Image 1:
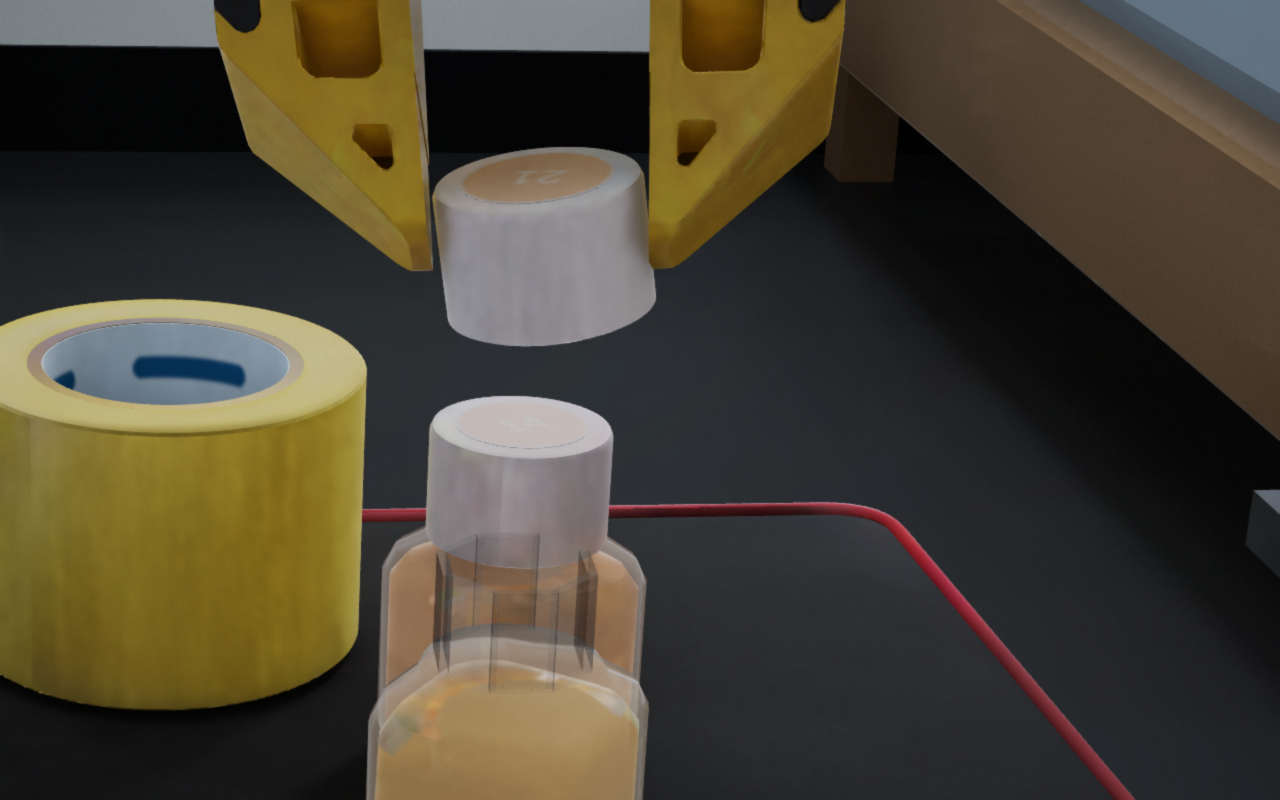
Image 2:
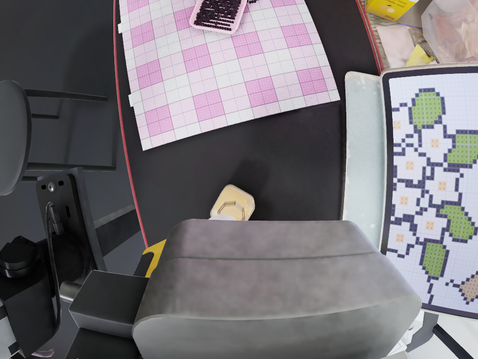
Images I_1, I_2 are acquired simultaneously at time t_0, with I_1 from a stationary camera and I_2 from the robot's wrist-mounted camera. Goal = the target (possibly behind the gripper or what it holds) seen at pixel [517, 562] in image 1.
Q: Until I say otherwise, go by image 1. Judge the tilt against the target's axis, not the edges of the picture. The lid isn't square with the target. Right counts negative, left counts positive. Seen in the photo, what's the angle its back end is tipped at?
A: 9°
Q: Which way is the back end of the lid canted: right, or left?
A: It's canted left.
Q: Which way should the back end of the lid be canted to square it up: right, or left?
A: It should be canted right.
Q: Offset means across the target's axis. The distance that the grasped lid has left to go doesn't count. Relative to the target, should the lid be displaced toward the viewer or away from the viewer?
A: Toward the viewer
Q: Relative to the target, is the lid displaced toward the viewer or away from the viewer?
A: Away from the viewer
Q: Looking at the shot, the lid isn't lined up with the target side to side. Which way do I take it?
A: Left
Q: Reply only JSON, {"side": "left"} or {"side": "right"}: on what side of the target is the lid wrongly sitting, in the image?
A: {"side": "right"}
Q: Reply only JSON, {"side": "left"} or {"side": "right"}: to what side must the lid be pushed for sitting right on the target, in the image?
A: {"side": "left"}
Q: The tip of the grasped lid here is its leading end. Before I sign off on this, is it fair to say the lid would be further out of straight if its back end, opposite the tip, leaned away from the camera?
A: No
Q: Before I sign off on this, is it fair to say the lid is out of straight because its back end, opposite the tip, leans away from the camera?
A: No
